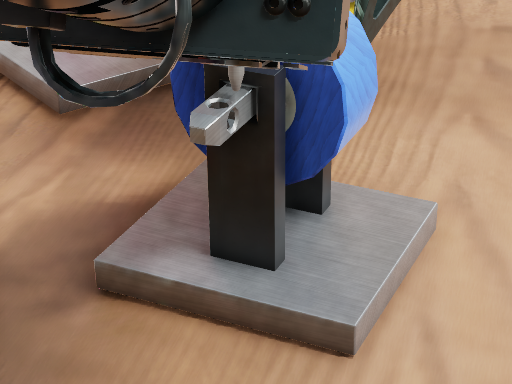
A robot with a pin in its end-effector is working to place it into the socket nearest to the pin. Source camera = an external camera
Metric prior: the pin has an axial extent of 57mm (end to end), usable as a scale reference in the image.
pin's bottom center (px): (236, 90)
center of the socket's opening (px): (218, 103)
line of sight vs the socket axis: 66.1 degrees
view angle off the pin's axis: 72.1 degrees
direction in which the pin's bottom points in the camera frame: [-0.01, 0.92, 0.39]
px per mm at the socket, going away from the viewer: 1.2
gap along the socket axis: 3 mm
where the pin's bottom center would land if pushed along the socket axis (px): (236, 99)

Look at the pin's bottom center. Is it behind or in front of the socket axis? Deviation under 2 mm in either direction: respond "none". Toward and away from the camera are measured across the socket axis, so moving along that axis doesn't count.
behind

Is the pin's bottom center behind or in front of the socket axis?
behind

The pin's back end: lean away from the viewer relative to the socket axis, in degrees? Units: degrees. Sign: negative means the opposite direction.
5.4

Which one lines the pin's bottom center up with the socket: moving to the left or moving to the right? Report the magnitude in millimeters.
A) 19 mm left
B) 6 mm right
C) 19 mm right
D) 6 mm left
D

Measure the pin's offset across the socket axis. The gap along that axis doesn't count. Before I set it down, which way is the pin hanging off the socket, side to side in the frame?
Right
